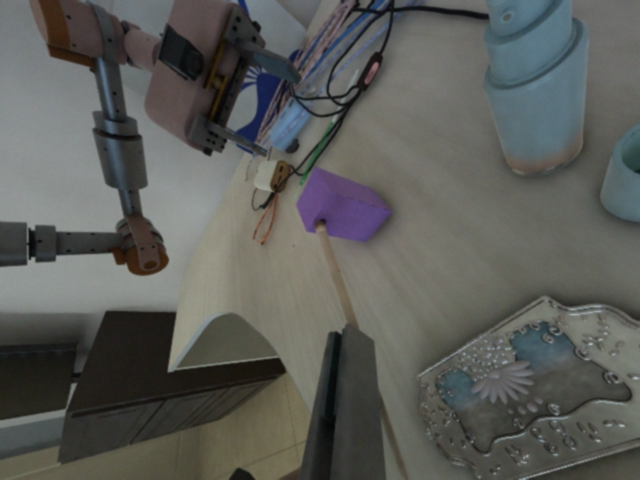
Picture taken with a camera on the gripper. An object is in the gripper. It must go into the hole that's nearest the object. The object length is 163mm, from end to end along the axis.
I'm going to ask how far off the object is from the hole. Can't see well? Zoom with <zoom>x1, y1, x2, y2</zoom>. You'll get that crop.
<zoom>280, 180, 380, 280</zoom>
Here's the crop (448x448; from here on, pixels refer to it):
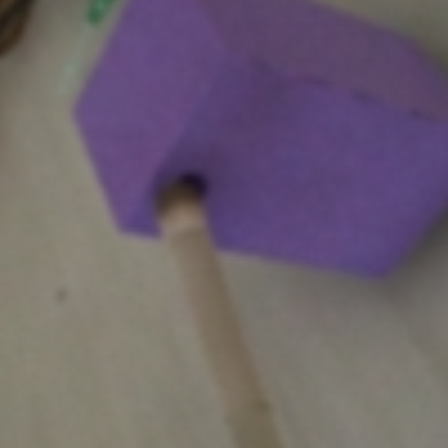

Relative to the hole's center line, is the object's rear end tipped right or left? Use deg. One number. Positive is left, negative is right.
+5

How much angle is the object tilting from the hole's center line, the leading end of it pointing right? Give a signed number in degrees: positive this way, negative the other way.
+5

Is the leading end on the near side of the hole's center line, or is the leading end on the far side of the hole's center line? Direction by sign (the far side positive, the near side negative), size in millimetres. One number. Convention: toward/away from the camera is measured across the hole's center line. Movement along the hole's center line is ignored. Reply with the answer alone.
-4.1

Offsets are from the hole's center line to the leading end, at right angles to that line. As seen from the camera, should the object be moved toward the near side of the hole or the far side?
far

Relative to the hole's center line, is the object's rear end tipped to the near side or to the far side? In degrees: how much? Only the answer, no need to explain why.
8 degrees to the far side

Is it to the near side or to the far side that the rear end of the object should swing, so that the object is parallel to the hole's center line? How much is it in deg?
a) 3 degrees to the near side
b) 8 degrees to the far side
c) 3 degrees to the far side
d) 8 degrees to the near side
d
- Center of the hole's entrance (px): [185, 194]
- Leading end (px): [171, 189]
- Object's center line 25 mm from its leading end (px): [205, 291]
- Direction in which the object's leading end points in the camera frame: [-0.26, -0.81, 0.53]
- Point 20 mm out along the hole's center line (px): [217, 262]
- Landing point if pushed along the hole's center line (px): [169, 185]
